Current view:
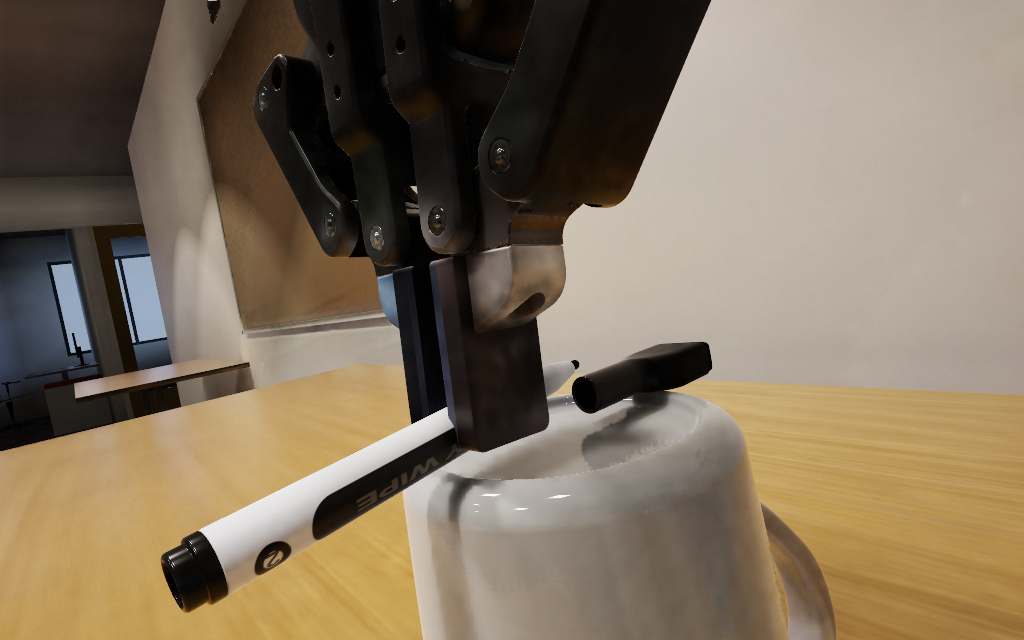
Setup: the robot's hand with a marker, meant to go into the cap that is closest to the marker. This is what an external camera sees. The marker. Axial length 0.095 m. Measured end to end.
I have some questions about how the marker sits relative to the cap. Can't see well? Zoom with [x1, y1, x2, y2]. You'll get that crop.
[480, 270, 650, 440]
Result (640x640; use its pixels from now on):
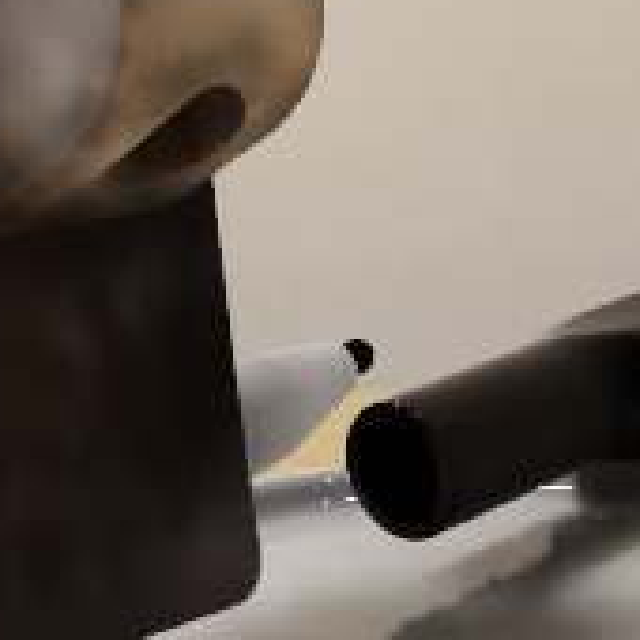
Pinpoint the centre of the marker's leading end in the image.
(373, 347)
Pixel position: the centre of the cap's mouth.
(396, 472)
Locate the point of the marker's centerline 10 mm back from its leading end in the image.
(280, 397)
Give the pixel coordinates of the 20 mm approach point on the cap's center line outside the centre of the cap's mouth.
(183, 561)
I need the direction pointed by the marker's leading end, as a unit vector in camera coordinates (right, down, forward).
[0.68, -0.27, 0.68]
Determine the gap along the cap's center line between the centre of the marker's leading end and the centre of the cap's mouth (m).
0.0000
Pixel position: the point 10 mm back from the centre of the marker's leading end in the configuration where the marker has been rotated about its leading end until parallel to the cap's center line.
(270, 384)
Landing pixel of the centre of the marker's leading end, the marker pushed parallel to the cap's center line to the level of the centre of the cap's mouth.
(373, 347)
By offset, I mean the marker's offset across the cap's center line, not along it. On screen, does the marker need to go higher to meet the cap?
No
